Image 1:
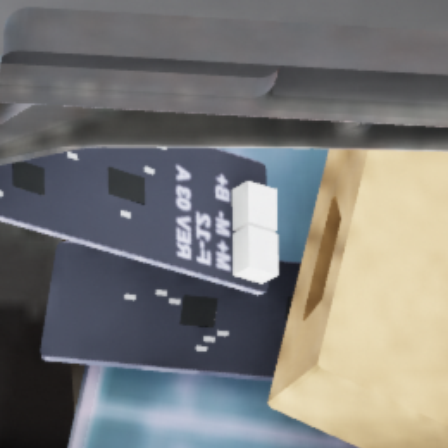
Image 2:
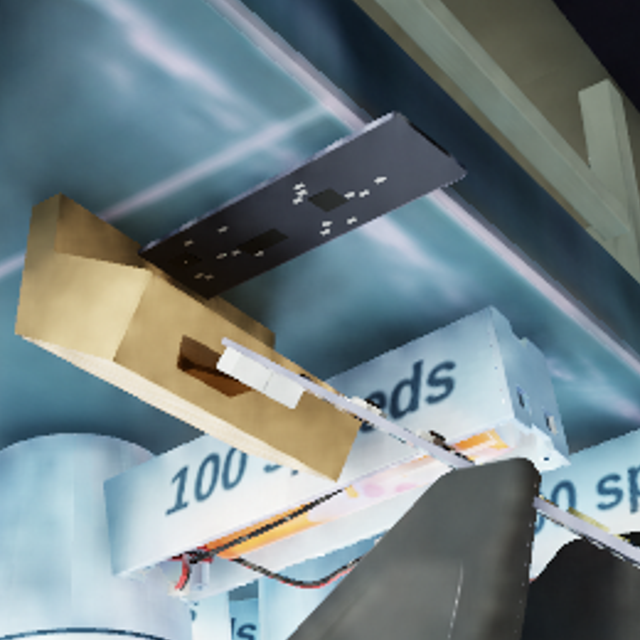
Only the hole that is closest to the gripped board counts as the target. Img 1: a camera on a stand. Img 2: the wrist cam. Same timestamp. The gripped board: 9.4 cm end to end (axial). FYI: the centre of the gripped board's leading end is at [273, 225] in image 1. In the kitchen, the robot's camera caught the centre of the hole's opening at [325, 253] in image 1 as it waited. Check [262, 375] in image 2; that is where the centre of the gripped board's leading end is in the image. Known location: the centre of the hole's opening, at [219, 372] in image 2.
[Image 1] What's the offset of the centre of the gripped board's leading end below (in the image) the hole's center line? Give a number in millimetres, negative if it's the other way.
-0.4

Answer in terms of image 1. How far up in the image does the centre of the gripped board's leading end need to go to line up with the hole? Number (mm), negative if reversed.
-0.4

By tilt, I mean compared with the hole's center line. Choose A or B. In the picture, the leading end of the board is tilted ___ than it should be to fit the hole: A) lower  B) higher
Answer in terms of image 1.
B

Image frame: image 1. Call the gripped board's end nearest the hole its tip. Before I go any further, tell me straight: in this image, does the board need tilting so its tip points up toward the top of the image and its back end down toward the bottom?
No

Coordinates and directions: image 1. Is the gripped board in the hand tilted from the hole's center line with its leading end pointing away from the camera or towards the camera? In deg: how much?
Away, 16.6 degrees

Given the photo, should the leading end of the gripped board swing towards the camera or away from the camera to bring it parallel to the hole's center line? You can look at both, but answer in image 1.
Towards

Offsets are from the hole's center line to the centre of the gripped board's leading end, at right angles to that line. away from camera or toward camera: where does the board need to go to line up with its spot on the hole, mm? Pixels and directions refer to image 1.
toward camera, 2.3 mm
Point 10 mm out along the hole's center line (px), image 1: [262, 223]
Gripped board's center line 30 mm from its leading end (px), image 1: [95, 171]
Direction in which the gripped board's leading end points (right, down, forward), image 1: [0.81, 0.22, 0.54]
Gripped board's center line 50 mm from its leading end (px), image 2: [442, 473]
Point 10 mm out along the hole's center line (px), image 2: [261, 384]
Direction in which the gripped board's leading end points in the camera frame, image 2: [-0.49, -0.20, 0.85]
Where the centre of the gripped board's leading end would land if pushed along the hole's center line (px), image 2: [229, 367]
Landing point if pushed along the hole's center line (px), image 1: [322, 248]

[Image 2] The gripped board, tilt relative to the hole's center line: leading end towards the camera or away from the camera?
Away

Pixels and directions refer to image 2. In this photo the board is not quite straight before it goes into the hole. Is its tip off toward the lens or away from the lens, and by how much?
Away from the lens, 16.6°

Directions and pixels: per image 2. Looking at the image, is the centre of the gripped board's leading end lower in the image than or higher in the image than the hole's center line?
Higher

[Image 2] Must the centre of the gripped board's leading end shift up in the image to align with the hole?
No
